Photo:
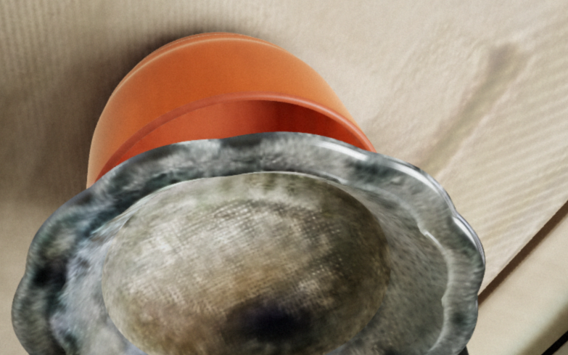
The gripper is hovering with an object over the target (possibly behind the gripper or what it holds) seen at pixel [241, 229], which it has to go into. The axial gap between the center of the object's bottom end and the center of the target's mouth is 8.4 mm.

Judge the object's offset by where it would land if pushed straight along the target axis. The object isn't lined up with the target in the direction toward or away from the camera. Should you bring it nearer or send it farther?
Farther

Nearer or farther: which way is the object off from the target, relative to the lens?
Nearer

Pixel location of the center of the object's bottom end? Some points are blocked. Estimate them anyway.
(242, 231)

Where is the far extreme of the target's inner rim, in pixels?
(266, 321)

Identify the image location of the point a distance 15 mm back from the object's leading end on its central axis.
(247, 278)

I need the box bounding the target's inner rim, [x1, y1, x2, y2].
[92, 101, 379, 328]

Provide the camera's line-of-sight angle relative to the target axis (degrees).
42

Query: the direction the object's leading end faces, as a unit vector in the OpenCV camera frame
[-0.08, -0.63, 0.77]

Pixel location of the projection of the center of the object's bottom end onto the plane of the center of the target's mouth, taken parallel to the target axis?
(236, 208)
